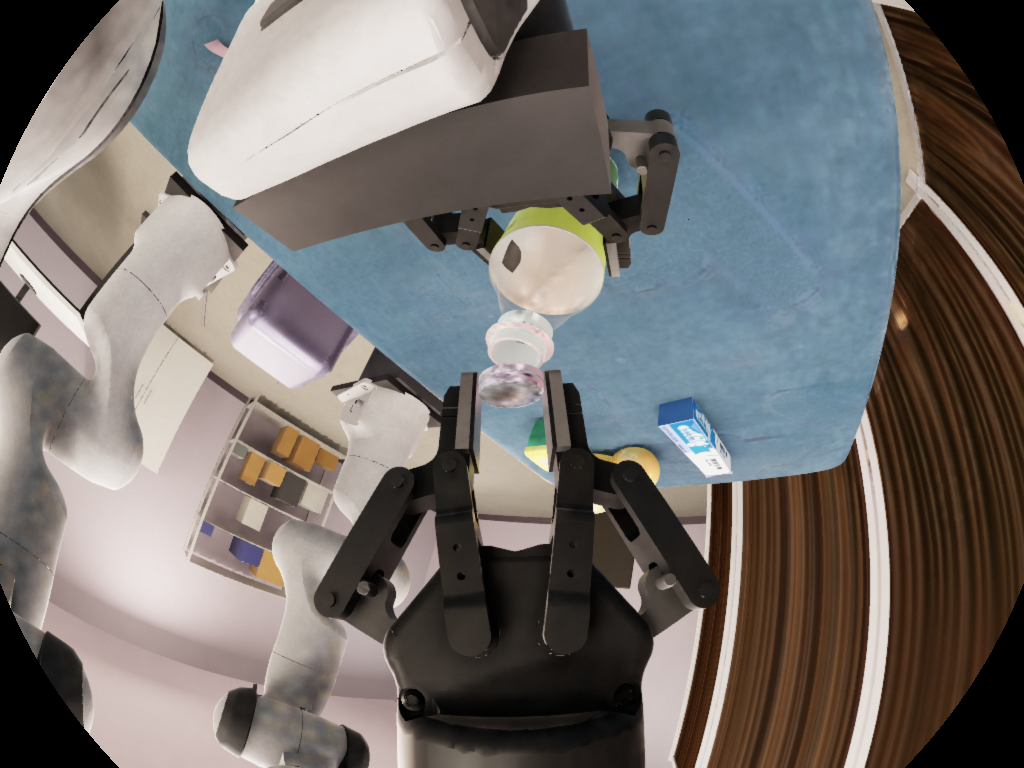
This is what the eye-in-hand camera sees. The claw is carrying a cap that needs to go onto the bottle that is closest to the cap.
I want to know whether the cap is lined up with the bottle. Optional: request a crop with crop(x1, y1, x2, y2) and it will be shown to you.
crop(450, 310, 570, 430)
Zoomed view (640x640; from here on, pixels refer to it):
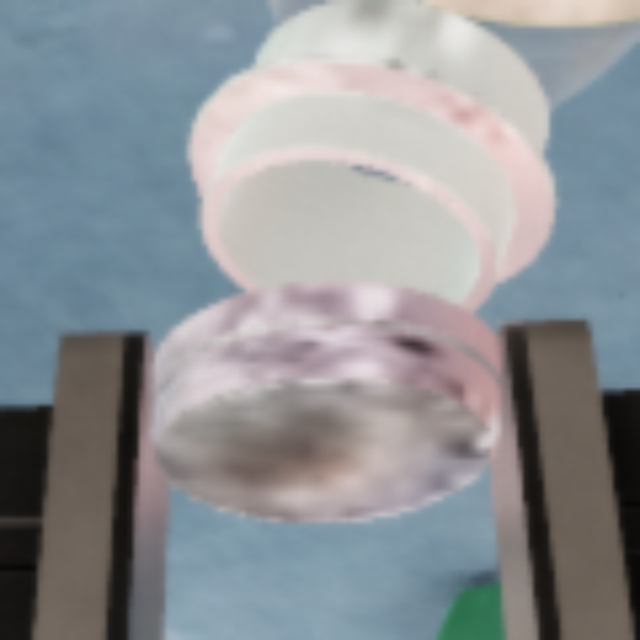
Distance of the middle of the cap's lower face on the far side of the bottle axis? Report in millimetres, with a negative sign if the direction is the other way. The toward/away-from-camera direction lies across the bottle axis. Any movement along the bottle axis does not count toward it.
3.8
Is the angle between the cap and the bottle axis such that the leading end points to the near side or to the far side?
Near side
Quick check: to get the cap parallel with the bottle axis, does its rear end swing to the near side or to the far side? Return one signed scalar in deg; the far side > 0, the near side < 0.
-3
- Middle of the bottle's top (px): [346, 249]
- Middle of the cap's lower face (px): [328, 367]
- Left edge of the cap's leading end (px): [152, 361]
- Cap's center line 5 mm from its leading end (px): [329, 423]
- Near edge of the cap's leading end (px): [355, 279]
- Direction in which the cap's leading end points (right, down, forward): [-0.03, -0.89, 0.45]
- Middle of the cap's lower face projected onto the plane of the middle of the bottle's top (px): [351, 278]
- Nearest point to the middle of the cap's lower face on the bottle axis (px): [322, 339]
